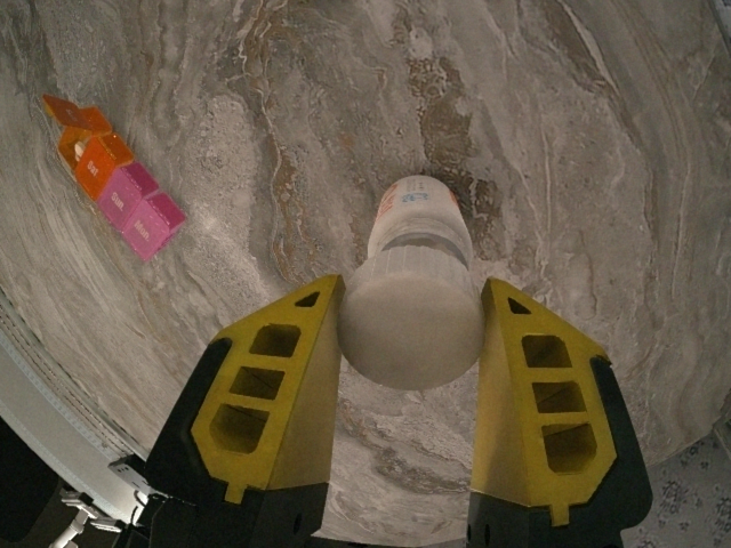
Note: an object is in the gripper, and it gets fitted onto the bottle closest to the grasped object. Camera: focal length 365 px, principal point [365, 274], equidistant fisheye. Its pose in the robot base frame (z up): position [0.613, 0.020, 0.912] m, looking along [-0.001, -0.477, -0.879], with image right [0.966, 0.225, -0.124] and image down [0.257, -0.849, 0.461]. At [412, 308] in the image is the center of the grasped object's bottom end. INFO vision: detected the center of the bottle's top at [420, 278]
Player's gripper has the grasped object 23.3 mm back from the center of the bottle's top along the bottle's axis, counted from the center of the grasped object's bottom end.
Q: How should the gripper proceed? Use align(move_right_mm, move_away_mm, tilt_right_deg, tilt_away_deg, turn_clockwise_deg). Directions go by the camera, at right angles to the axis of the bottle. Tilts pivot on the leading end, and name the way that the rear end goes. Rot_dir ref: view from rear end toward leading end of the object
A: align(2.8, 2.1, 1, 0, 0)

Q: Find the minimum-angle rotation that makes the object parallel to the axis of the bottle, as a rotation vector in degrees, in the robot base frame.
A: [0, 1, 0]

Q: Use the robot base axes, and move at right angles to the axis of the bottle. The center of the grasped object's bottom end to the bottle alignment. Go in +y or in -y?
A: -y

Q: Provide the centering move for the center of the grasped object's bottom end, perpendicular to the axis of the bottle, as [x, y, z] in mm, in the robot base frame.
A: [3.3, -1.3, 0.0]
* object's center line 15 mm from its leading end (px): [410, 339]
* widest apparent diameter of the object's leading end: 136 px
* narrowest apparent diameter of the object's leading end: 114 px
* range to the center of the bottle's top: 13.2 cm
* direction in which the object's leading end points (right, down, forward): [0.14, -0.46, 0.88]
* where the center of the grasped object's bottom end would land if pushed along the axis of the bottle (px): [413, 273]
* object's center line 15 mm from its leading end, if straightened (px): [411, 338]
